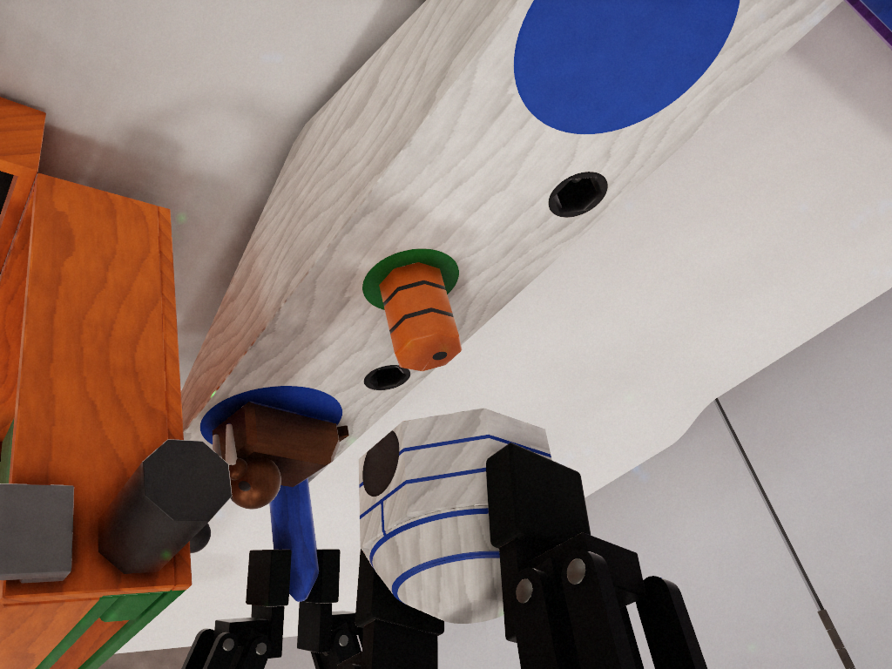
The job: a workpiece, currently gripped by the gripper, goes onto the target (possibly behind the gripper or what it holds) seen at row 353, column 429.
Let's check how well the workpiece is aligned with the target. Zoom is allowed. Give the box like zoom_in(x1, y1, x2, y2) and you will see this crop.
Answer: zoom_in(90, 199, 560, 669)
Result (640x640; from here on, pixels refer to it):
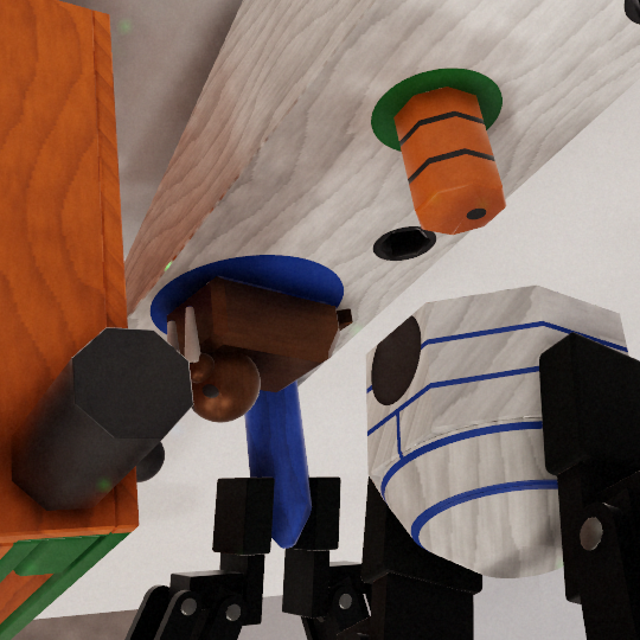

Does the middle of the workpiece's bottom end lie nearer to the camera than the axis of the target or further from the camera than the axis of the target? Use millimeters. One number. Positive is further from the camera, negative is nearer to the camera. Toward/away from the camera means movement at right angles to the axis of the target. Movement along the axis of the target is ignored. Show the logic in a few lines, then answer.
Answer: Leading end at [498, 357], target at [462, 210]
Gap along the axis ≈ 25.9 mm
Pushed straight on, it lands at [463, 217]
Its miss has a component of 6.9 px further from the camera
Scale that way ≈ 3.09 px/mm
Offset = 6.9 / 3.09 = 2.2 mm
So: 2.2

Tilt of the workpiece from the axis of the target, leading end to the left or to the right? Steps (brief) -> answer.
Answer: Leading end at [498, 357]
30 mm back along its center line: [522, 556]
If it were straight, that would be at [549, 557]
The difference has a component of 25.4 px to the left
At about 7.4 px/mm, that's 25.4 / 7.4 = 3.4 mm
Its rear end leans asin(3.4 / 30) = 7° that way, so its leading end points to the right
So: right

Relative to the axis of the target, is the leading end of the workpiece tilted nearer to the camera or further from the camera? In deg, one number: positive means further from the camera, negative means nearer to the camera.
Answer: 7

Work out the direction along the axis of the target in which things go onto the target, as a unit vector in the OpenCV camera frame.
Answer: [-0.22, -0.81, 0.54]

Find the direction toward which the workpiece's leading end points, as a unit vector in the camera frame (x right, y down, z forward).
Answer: [-0.10, -0.77, 0.63]

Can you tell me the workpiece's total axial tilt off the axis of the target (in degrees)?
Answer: 9 deg
